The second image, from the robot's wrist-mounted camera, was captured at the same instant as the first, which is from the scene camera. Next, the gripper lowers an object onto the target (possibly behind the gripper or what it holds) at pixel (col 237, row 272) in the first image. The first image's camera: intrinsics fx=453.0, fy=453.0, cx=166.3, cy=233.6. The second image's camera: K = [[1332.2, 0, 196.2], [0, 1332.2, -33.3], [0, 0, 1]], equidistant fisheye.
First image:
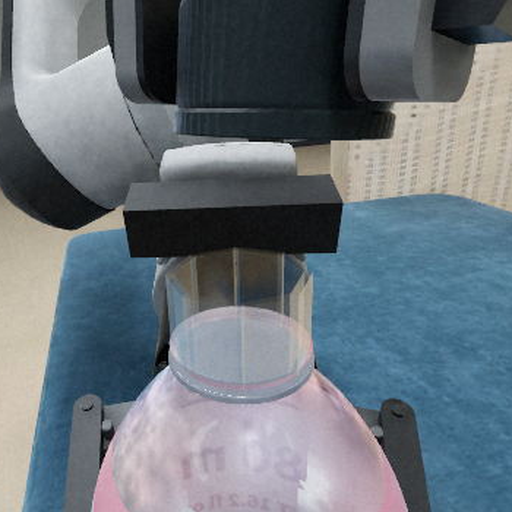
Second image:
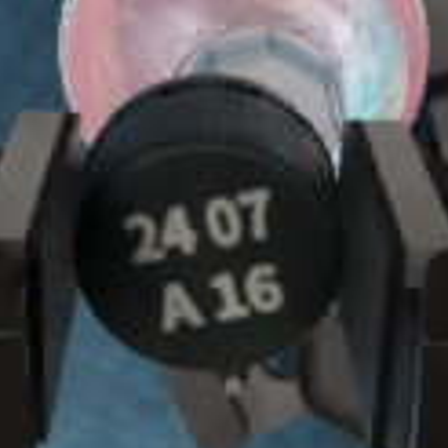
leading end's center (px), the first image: [277, 134]
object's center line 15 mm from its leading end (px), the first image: [285, 26]
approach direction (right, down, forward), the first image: [0.08, 0.94, 0.32]
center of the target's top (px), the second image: [262, 138]
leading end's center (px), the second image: [209, 192]
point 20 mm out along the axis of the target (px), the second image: [271, 181]
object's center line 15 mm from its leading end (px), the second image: [209, 248]
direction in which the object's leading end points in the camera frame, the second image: [0.01, -0.26, 0.97]
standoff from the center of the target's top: 24.3 mm
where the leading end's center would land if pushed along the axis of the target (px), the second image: [205, 139]
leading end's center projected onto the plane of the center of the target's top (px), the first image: [277, 283]

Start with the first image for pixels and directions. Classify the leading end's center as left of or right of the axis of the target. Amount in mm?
right, 6.6 mm

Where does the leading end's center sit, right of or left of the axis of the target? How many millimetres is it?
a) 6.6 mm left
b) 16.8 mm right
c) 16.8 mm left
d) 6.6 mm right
d

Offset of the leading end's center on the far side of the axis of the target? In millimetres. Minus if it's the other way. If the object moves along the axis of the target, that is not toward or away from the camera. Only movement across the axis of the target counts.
-4.2

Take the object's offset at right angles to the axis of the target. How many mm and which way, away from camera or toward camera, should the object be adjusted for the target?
4.2 mm away from the camera.

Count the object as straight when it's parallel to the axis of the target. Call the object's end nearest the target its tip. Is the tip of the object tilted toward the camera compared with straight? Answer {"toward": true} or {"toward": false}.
{"toward": true}

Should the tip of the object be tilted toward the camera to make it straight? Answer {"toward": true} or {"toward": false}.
{"toward": false}

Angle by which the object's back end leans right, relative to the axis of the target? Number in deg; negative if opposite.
4

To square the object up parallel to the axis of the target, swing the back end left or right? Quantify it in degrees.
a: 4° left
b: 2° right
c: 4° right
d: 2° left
a
